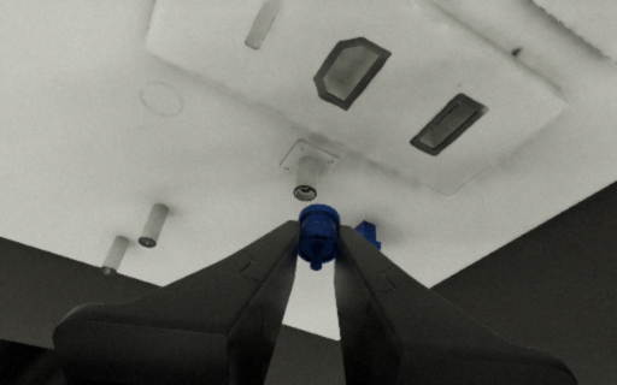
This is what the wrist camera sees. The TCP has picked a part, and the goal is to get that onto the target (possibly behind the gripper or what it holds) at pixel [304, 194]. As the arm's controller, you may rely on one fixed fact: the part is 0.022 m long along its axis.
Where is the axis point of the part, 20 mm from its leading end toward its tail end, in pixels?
[315, 262]
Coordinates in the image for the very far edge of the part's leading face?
[317, 234]
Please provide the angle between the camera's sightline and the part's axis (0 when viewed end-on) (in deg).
41.1°
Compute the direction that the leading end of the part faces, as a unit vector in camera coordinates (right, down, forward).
[0.08, -0.61, 0.79]
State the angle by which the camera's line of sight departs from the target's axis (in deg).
49.0°
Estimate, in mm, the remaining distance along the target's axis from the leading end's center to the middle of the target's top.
10.1 mm
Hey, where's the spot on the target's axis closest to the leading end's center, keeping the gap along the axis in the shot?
[302, 216]
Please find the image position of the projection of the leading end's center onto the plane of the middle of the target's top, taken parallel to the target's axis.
[321, 196]
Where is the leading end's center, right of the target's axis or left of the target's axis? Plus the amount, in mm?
Right, 6.0 mm
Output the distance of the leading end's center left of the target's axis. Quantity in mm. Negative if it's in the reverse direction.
-6.0
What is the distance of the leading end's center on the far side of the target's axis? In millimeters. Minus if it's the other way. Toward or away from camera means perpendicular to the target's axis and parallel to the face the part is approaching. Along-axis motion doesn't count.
0.5
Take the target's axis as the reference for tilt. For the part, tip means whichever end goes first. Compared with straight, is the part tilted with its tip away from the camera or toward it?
It's tilted with its tip away from the camera.
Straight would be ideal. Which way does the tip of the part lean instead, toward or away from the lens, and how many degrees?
Away from the lens, 11.1°
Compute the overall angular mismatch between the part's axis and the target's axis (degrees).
11.1°
